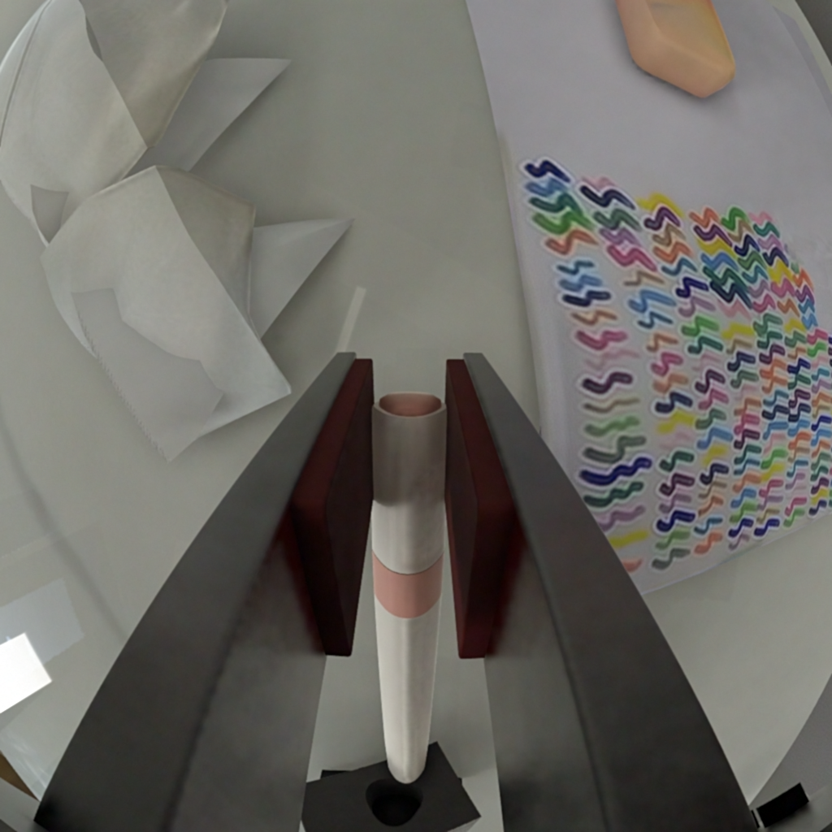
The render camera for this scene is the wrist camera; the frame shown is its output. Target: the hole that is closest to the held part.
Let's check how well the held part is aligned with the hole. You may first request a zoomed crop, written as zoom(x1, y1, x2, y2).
zoom(300, 632, 500, 832)
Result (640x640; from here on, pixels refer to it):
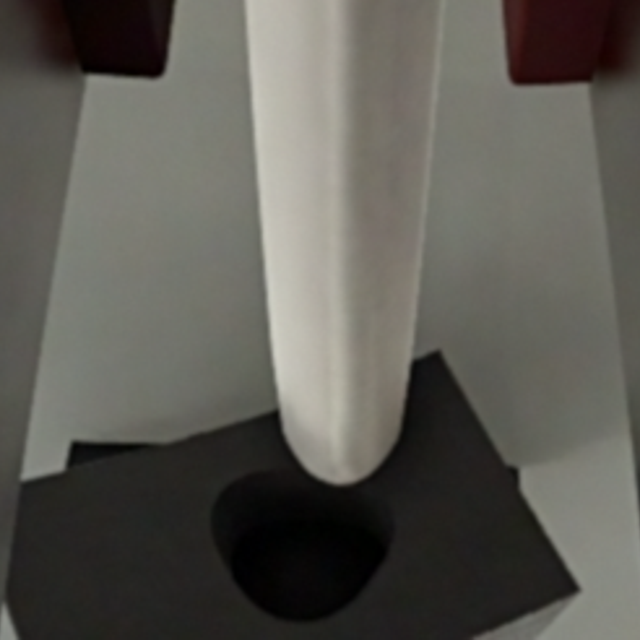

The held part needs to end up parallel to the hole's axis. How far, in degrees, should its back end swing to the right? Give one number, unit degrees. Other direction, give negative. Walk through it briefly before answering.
Leading end at (341,435)
50 mm back along its center line: (342,188)
If it were straight, that would be at (336,268)
The difference has a component of 4.5 px to the right
At about 12.87 px/mm, that's 4.5 / 12.87 = 0.3 mm
Its back end leans asin(0.3 / 50) = 0° that way
Answer: 0

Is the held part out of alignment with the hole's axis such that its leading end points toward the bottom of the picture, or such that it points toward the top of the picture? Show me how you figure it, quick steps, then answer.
Leading end at (341,435)
50 mm back along its center line: (342,188)
If it were straight, that would be at (336,268)
The difference has a component of 84.0 px toward the top of the picture
At about 10.77 px/mm, that's 84.0 / 10.77 = 7.8 mm
Its back end leans asin(7.8 / 50) = 9° that way, so its leading end points toward the bottom of the picture
Answer: down

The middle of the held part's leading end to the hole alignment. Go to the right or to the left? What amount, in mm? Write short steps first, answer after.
Leading end at (341,435), hole at (301,538)
Gap along the axis ≈ 1.2 mm
Pushed straight in, it lands at (341,438)
Its miss has a component of 37.3 px to the right
Scale that way ≈ 9.69 px/mm
Offset = 37.3 / 9.69 = 3.8 mm
Answer: left, 3.8 mm

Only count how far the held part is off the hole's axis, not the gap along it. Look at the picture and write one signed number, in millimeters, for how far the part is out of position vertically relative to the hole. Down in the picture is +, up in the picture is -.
-12.3 mm

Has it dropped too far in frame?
No
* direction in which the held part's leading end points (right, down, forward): [-0.02, 0.96, 0.28]
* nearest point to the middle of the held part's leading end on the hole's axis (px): (301,536)
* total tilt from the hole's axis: 9°
